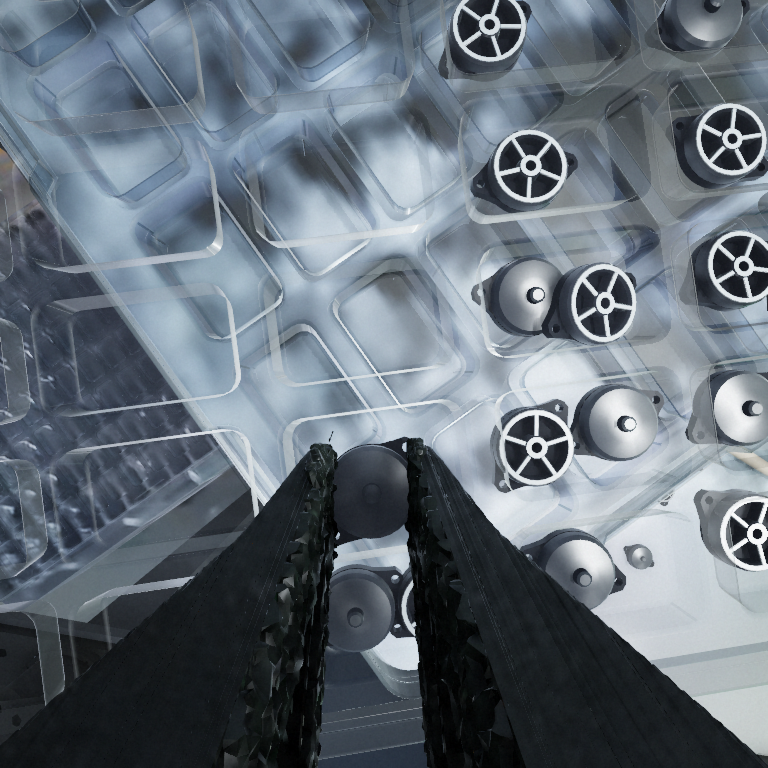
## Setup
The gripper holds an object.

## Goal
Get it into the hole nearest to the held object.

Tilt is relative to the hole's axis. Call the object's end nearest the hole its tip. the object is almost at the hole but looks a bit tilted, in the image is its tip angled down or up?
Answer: its tip is angled down.
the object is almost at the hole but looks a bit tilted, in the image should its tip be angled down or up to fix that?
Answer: its tip should be angled up.
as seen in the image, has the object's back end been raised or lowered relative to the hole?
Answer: it's been raised.
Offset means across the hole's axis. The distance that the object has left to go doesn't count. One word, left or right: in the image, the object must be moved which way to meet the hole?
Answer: right
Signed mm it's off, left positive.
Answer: 2 mm
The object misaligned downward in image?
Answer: Yes
